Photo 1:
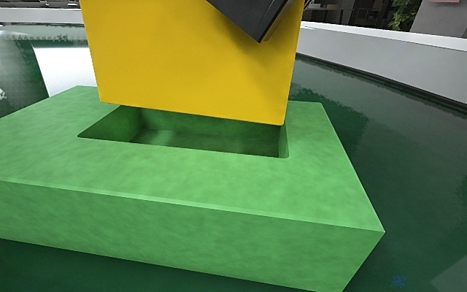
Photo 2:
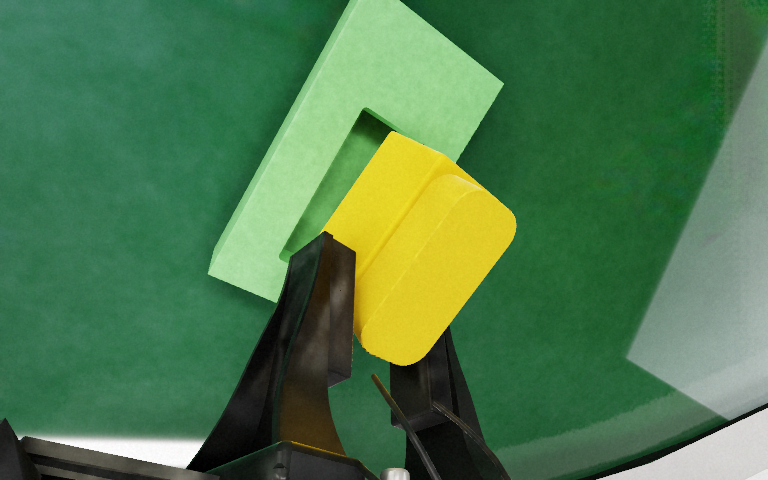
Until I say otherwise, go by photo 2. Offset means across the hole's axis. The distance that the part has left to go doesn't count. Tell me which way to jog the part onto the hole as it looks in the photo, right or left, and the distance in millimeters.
Left, 4.8 millimeters
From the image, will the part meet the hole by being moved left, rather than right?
Yes
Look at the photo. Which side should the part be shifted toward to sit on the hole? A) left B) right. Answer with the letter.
A
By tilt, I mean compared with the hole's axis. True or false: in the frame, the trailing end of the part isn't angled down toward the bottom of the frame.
False
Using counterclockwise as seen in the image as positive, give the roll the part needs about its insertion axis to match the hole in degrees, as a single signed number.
5
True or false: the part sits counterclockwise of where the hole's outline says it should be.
False.
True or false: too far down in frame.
True
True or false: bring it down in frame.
False
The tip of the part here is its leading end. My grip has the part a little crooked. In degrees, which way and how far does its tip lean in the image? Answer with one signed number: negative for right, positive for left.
7°
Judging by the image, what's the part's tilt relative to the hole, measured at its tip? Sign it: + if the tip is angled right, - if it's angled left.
-7°
